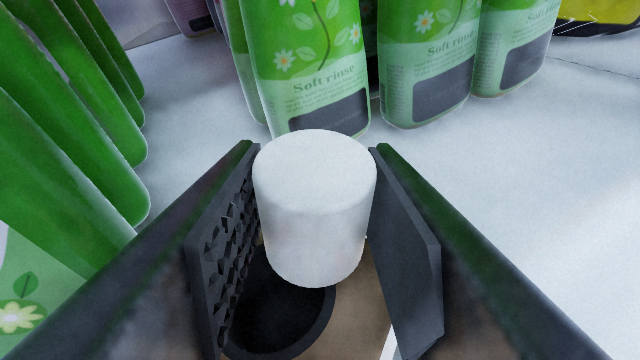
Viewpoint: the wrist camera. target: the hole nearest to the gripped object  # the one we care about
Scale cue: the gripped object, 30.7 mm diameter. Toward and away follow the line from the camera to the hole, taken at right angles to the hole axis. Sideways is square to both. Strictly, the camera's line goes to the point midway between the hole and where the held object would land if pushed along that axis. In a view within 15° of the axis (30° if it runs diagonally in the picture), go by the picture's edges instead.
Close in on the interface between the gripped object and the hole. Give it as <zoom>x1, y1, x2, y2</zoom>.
<zoom>120, 20, 460, 360</zoom>
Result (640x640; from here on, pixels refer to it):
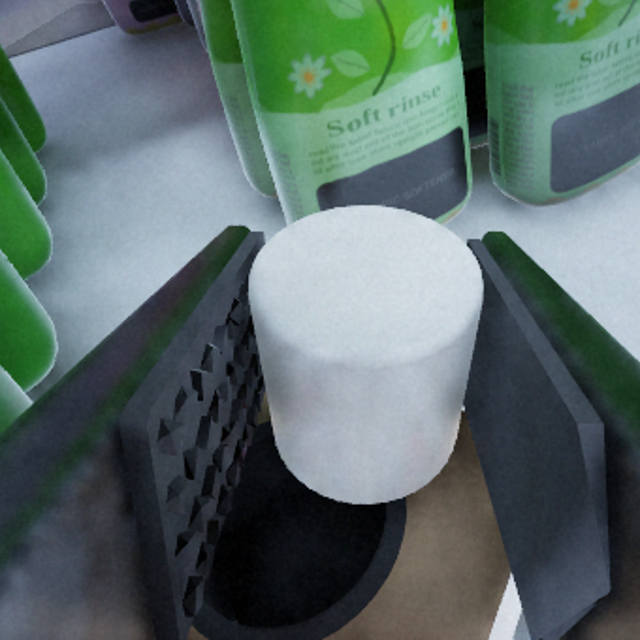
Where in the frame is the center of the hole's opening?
(286, 514)
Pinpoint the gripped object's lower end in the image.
(365, 420)
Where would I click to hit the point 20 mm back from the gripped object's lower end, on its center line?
(366, 341)
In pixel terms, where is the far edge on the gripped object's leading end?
(333, 356)
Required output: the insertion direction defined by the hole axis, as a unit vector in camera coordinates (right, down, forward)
[0.17, 0.72, 0.67]
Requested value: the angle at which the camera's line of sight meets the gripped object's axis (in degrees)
33
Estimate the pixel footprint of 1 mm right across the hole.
6.5
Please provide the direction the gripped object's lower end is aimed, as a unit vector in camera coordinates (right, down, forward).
[-0.01, 0.72, 0.70]
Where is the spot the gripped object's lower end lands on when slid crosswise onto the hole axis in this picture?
(278, 502)
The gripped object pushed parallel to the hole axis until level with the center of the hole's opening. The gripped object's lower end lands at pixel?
(370, 433)
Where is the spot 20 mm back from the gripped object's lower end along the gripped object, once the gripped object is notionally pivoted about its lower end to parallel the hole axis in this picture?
(340, 340)
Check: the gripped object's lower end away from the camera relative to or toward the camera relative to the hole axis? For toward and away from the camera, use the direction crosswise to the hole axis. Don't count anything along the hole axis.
Away
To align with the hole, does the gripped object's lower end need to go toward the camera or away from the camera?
Toward
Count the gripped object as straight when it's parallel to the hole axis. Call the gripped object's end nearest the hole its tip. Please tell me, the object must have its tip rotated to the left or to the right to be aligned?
To the right.
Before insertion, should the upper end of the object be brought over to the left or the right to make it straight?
left
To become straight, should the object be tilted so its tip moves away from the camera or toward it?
It should be tilted so its tip moves toward the camera.
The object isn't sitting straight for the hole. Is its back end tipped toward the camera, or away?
Toward
